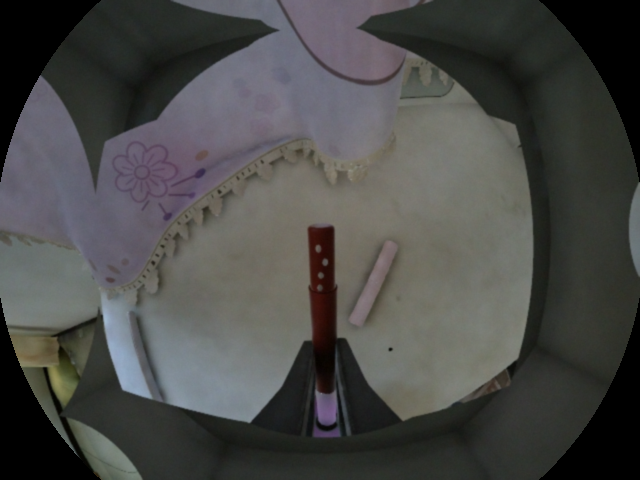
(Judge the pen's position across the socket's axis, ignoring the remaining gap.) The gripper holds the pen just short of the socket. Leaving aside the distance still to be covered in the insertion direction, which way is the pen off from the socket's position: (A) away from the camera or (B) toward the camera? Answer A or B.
A
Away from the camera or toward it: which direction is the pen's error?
Away from the camera.
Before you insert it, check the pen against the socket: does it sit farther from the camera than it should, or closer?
Farther
